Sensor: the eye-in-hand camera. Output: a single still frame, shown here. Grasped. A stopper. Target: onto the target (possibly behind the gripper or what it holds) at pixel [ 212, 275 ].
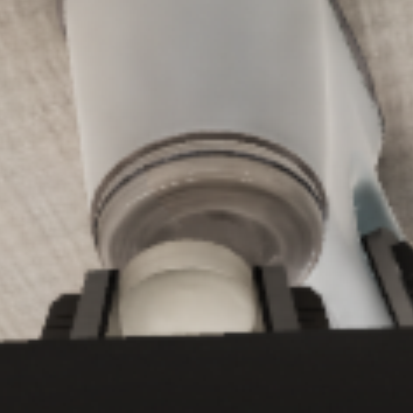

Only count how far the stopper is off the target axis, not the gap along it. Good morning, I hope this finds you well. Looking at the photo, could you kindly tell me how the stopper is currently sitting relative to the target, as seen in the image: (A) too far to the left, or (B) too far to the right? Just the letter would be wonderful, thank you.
A

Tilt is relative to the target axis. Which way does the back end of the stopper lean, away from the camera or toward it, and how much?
Toward the camera, 5 degrees.

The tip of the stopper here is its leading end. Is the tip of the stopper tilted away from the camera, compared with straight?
Yes

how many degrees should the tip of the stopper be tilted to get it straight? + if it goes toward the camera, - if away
+5°
